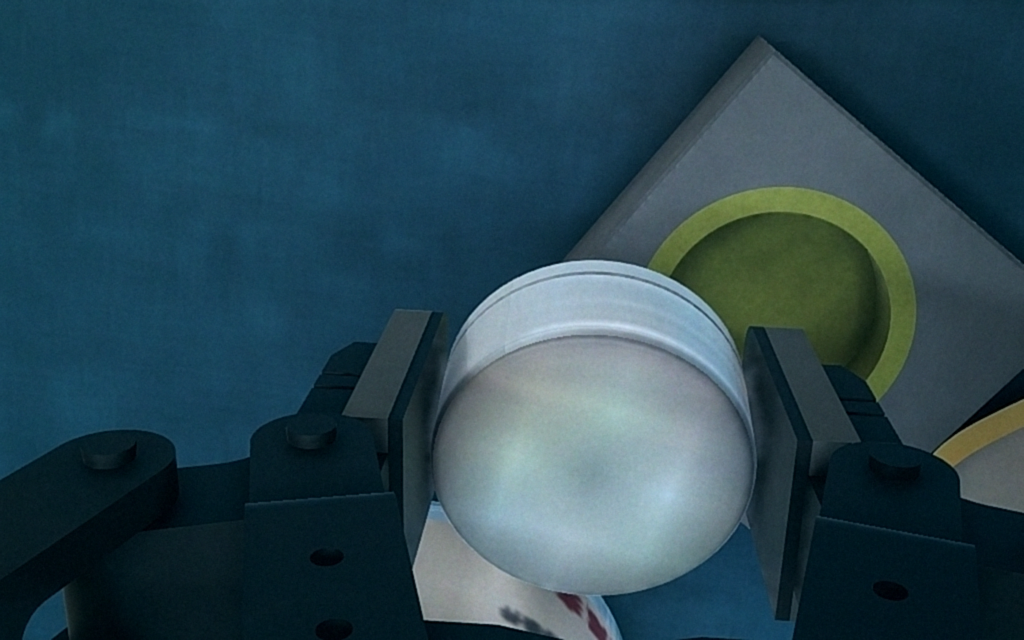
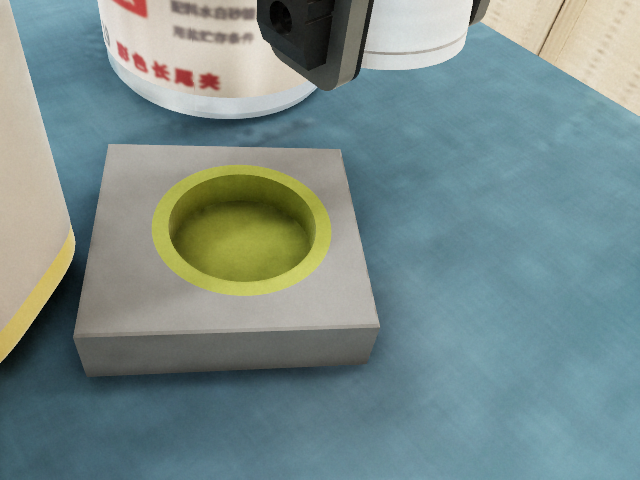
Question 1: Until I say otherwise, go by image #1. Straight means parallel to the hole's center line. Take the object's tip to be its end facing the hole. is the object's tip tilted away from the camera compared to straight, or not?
no

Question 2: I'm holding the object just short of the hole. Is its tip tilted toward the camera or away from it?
Toward the camera.

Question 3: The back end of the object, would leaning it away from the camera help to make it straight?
No

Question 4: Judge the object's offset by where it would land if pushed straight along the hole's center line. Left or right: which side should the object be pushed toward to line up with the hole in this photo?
right

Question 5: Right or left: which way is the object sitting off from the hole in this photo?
left

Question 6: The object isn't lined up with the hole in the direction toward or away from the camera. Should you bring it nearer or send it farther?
Farther

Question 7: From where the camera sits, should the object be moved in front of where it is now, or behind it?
behind

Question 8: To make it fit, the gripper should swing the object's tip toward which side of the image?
Left

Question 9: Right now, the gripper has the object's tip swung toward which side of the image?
Right

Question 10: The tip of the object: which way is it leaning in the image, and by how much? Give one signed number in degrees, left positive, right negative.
-2.0°
